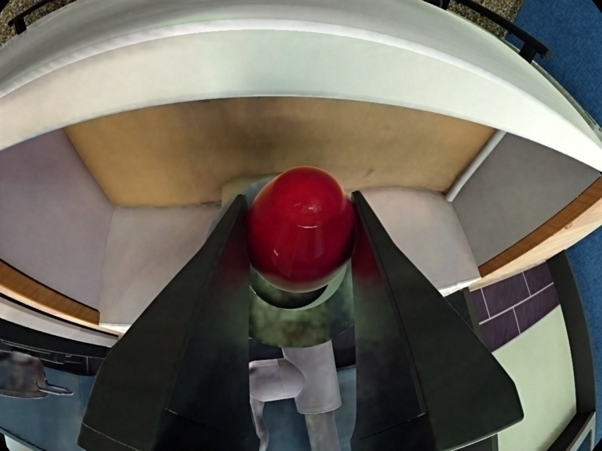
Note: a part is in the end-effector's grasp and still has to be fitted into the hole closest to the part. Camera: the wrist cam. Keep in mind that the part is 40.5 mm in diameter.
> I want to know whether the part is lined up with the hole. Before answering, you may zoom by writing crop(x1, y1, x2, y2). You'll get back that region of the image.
crop(210, 150, 420, 360)
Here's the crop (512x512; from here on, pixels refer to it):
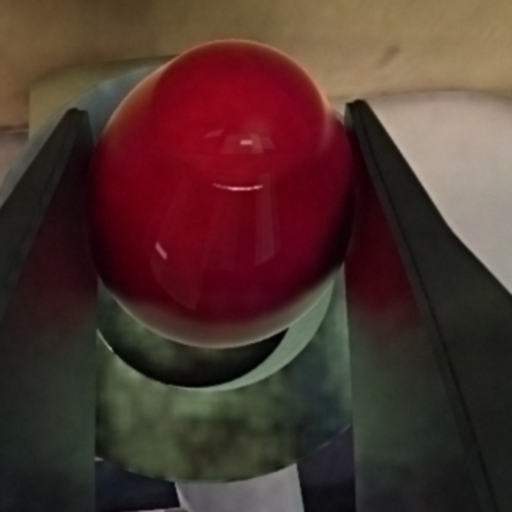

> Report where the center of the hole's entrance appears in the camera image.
[207, 258]

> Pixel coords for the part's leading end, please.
[215, 226]

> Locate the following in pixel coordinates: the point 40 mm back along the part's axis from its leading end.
[242, 97]

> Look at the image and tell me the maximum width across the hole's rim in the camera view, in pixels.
260 px

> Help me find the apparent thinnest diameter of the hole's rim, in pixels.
252 px

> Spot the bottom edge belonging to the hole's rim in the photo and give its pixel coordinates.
[207, 391]

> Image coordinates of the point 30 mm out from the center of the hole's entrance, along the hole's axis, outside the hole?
[234, 212]

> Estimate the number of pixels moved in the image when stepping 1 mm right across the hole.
5.9

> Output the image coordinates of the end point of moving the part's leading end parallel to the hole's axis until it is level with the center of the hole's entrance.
[211, 233]

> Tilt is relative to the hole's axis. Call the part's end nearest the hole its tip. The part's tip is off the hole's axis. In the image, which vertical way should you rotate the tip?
Up

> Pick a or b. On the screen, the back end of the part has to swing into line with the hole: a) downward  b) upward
a

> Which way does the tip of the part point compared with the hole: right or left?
Right

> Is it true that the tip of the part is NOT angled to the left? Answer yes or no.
yes

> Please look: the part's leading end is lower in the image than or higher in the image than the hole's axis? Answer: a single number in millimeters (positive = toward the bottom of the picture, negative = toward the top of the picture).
-4.3

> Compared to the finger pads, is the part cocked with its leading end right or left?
left

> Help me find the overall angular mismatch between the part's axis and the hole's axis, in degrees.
7°
